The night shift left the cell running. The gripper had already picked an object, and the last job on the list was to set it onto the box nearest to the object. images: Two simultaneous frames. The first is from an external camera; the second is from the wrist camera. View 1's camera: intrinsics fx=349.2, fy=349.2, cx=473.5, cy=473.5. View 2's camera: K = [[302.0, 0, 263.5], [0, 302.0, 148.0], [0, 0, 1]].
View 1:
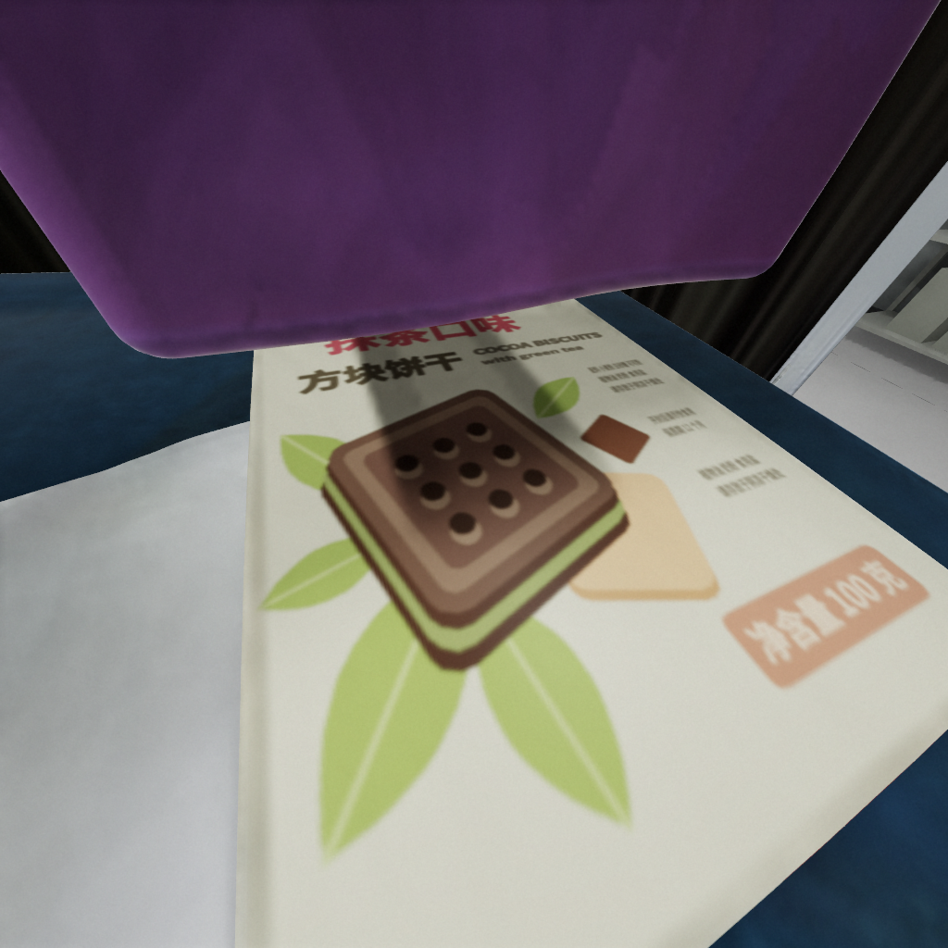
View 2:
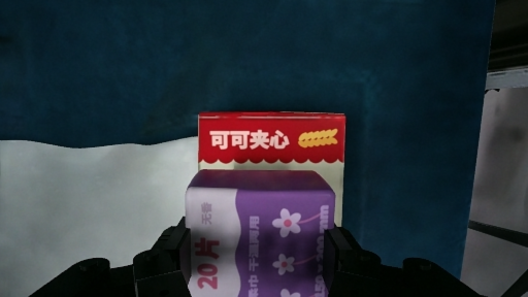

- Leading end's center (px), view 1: (438, 224)
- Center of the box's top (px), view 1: (497, 391)
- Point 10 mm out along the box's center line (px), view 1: (503, 349)
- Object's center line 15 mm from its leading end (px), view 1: (434, 88)
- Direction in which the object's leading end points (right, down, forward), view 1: [-0.05, 0.68, 0.73]
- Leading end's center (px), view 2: (255, 232)
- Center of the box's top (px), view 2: (271, 223)
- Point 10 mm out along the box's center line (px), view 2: (272, 229)
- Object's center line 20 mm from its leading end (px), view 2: (255, 247)
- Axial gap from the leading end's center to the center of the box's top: 29.6 mm
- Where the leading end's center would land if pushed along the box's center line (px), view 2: (254, 213)
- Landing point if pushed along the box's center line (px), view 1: (438, 381)

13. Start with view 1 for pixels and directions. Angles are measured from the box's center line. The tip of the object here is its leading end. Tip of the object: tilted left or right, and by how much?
Right by 2°

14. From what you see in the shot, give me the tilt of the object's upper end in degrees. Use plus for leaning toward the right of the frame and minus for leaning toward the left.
-2°

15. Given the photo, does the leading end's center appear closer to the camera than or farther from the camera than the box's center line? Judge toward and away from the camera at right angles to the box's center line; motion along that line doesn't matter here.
Farther

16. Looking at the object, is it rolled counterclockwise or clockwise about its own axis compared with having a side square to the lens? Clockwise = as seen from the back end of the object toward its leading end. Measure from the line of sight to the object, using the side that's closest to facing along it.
Counterclockwise

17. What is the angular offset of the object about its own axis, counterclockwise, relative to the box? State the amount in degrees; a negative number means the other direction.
0

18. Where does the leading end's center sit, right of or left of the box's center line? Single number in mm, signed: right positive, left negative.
-13.3

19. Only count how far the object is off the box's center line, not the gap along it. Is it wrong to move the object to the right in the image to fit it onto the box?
No
